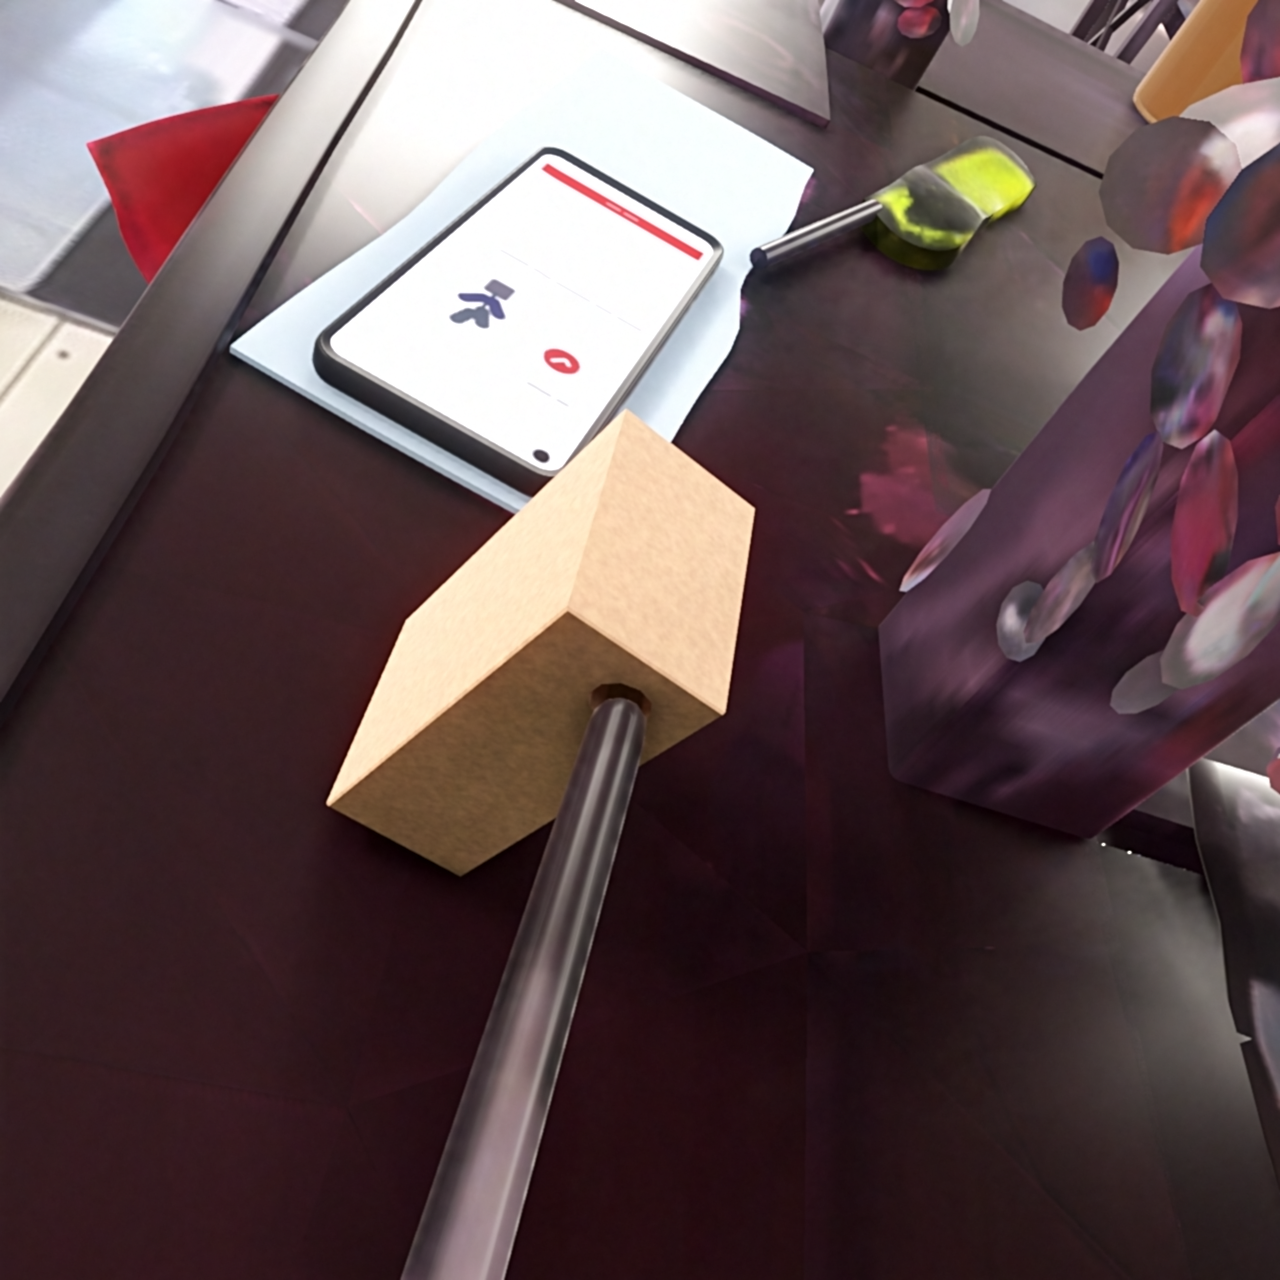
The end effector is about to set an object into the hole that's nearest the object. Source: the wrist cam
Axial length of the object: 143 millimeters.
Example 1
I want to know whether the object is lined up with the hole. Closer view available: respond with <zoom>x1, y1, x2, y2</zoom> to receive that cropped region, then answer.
<zoom>410, 570, 730, 890</zoom>
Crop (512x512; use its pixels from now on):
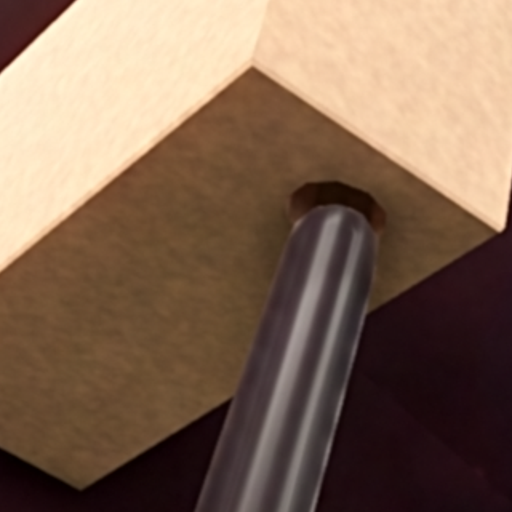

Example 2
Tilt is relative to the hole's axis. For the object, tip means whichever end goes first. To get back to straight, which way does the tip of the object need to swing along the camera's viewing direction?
Toward the camera

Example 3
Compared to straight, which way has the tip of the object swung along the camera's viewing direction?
Away from the camera

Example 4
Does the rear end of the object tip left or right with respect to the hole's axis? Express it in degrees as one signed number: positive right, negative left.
-2.5
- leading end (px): (338, 233)
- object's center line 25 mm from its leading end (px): (282, 418)
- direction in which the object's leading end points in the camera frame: [0.17, -0.56, 0.81]
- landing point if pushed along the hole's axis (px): (342, 216)
